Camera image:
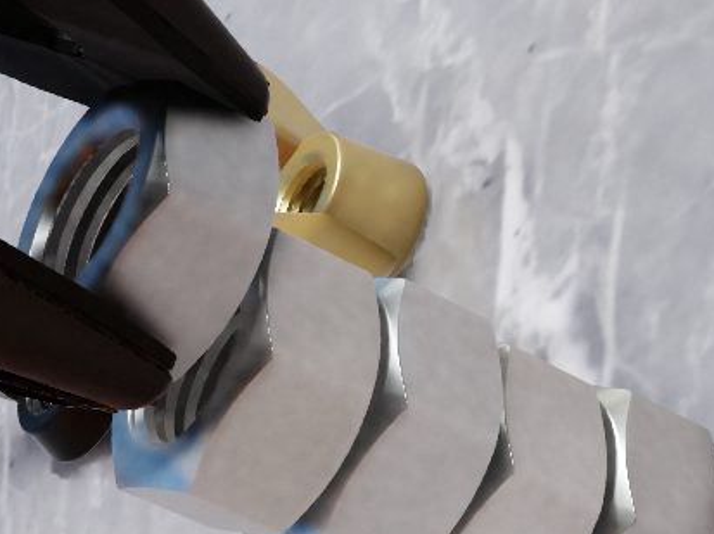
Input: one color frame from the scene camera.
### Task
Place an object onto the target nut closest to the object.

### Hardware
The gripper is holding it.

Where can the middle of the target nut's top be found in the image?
(182, 352)

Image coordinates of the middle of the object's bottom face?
(201, 260)

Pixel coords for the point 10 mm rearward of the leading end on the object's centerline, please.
(100, 210)

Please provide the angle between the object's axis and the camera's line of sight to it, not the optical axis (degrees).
66

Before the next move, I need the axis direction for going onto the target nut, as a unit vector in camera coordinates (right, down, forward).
[0.82, 0.36, 0.45]

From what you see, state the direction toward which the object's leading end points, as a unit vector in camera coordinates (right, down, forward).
[0.82, 0.37, 0.44]

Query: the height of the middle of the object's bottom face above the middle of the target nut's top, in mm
1.3

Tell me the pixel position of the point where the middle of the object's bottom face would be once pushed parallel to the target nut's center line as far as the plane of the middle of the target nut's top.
(214, 266)

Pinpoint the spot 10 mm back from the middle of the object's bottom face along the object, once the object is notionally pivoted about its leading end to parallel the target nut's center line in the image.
(100, 211)
